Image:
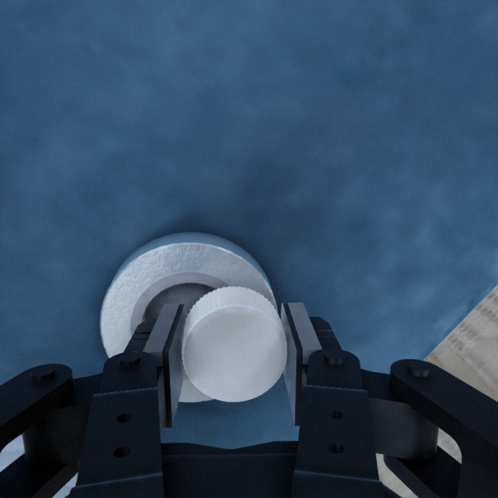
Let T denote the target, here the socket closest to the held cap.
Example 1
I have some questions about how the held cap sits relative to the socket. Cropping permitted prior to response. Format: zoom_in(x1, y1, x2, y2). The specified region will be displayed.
zoom_in(70, 140, 360, 430)
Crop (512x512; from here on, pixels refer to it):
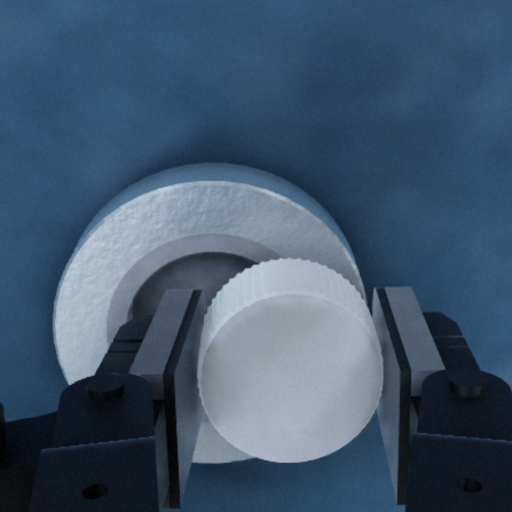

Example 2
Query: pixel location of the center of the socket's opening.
[213, 331]

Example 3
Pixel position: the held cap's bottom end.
[287, 340]

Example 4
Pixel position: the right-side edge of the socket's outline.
[299, 329]

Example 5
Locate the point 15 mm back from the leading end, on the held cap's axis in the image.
[291, 374]

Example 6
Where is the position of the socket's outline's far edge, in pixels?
[215, 406]

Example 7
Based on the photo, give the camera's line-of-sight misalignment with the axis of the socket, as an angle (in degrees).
27°

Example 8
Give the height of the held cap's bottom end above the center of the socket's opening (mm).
18 mm

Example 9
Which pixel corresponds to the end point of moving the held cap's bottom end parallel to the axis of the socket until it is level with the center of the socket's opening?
[283, 298]

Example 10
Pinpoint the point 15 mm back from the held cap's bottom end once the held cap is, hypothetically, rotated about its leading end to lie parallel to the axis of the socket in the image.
[292, 382]

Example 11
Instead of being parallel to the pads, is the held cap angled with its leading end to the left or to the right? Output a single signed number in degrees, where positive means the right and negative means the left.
-3

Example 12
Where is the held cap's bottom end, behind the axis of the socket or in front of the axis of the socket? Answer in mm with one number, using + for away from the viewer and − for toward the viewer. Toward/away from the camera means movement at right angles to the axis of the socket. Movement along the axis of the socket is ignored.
-7

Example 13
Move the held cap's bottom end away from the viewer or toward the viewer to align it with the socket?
away

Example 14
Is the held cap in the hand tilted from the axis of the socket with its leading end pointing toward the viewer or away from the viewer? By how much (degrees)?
away, 6°

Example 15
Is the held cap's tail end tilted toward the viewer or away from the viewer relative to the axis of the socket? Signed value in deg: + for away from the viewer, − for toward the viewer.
-6

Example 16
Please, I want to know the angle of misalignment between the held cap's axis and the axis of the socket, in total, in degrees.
6°
